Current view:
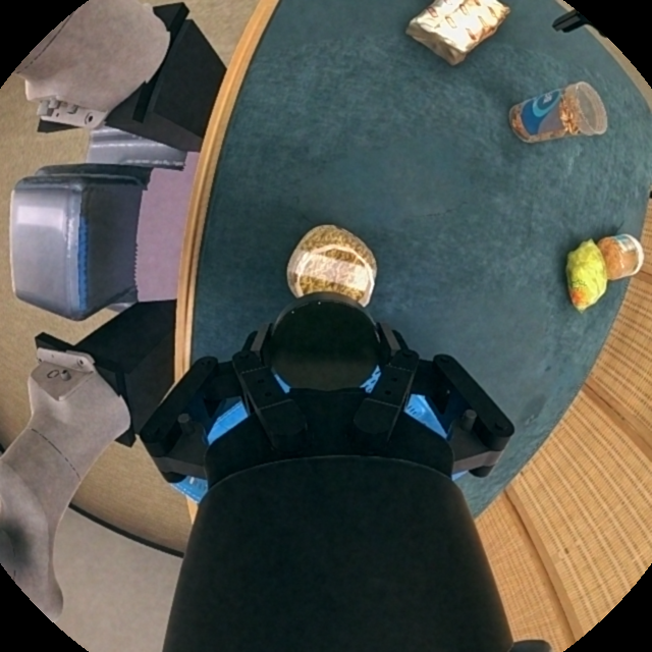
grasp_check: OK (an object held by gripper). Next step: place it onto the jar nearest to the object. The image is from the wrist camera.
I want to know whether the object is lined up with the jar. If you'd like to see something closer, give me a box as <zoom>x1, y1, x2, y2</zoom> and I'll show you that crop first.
<zoom>220, 200, 410, 390</zoom>
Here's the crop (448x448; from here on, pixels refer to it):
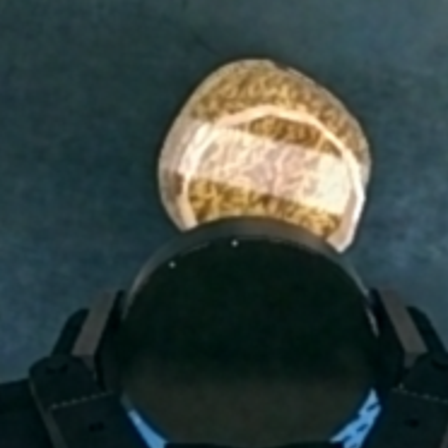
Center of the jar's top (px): (272, 201)
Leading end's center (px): (247, 330)
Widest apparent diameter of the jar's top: 182 px
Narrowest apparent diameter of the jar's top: 172 px
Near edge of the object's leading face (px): (228, 214)
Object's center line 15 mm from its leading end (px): (248, 358)
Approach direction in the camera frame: [-0.04, -0.40, 0.92]
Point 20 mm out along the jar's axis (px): (277, 219)
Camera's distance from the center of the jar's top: 20.5 cm
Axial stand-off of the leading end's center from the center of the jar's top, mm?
Unclear at this size: about 35 to 57 mm. A closer look would help.
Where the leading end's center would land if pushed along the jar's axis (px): (243, 270)
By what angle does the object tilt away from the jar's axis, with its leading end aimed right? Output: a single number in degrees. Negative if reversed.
1
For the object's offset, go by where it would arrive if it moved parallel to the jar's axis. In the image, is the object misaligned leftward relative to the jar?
Yes
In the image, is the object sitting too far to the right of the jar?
No
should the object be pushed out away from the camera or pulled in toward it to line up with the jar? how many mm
pulled in toward the camera, 21.6 mm
